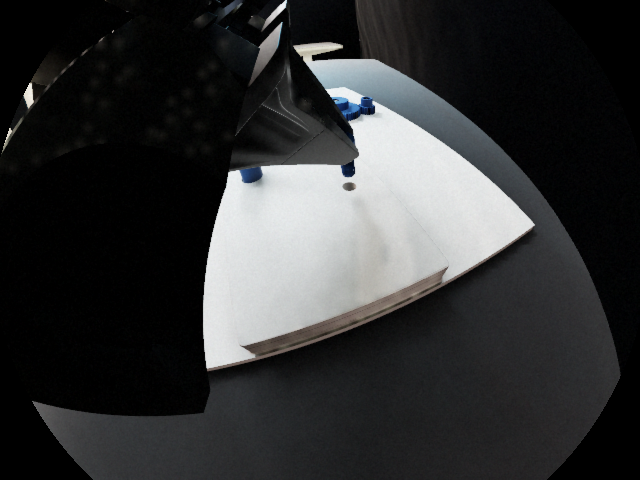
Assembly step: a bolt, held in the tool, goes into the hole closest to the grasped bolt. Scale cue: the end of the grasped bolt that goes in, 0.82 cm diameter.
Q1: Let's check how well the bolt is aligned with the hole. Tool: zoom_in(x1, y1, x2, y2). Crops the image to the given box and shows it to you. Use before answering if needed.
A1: zoom_in(290, 110, 390, 210)
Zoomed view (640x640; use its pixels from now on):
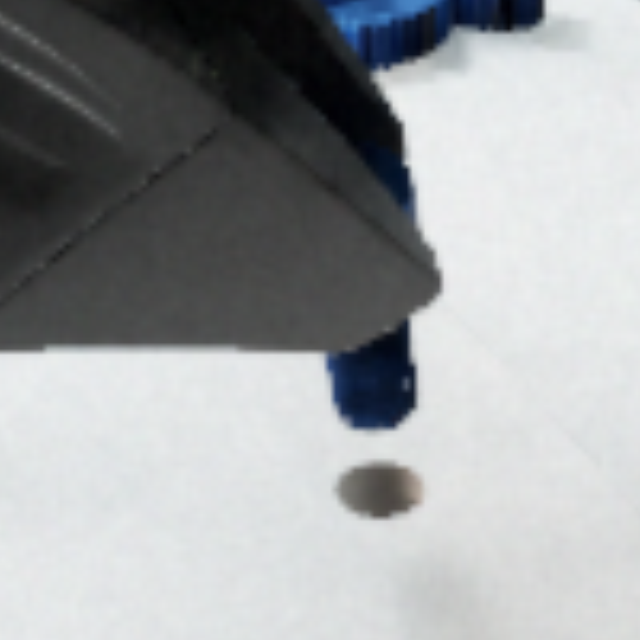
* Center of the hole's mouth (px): (380, 488)
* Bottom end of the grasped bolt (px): (376, 399)
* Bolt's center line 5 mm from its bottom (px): (370, 366)
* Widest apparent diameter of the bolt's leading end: 86 px
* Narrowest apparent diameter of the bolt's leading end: 67 px
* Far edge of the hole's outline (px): (380, 461)
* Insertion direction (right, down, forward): [0.09, 0.62, 0.78]
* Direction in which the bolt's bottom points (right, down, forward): [0.22, 0.35, 0.91]
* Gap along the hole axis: 11.0 mm
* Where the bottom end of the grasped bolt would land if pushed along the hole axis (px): (377, 489)
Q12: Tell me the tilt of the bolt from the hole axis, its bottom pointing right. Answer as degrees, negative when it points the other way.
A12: 6
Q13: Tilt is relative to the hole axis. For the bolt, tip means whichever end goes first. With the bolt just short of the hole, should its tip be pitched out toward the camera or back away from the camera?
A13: Out toward the camera
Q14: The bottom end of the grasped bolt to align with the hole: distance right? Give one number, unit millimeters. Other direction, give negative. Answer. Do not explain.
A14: 0.4
